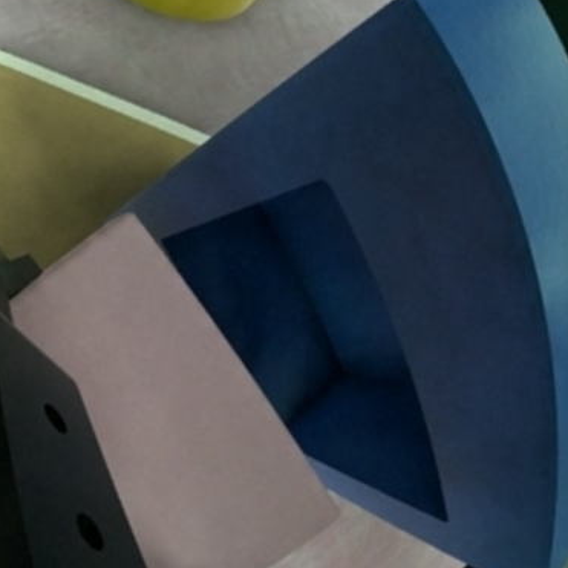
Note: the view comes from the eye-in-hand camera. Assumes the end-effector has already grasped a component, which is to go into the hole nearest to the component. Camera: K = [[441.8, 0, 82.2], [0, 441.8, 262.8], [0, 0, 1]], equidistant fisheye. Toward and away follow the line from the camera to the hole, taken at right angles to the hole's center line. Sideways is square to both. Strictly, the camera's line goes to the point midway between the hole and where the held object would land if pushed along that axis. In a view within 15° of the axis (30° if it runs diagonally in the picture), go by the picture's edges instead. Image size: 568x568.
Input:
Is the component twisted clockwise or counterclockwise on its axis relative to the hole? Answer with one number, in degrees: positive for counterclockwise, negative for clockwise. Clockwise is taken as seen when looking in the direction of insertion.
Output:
-0.9

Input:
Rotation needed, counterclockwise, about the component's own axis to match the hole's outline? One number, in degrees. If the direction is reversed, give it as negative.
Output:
0.9
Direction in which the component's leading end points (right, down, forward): [0.79, -0.61, -0.06]
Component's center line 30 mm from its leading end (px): (102, 420)
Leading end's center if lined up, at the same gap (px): (256, 394)

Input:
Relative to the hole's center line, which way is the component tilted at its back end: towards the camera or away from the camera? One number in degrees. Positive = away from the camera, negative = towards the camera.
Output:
14.0

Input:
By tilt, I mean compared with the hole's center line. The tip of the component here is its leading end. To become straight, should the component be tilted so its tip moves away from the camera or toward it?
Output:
It should be tilted so its tip moves away from the camera.
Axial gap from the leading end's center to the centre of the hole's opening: 11.1 mm
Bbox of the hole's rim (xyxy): [159, 177, 449, 524]
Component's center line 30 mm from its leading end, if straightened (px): (98, 421)

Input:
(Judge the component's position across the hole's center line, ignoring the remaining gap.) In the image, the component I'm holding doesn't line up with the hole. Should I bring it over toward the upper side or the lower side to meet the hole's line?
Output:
lower
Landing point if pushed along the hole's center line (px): (247, 313)

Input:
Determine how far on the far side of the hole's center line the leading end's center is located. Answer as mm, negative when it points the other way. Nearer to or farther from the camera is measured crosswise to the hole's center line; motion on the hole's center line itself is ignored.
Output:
3.3
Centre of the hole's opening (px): (293, 363)
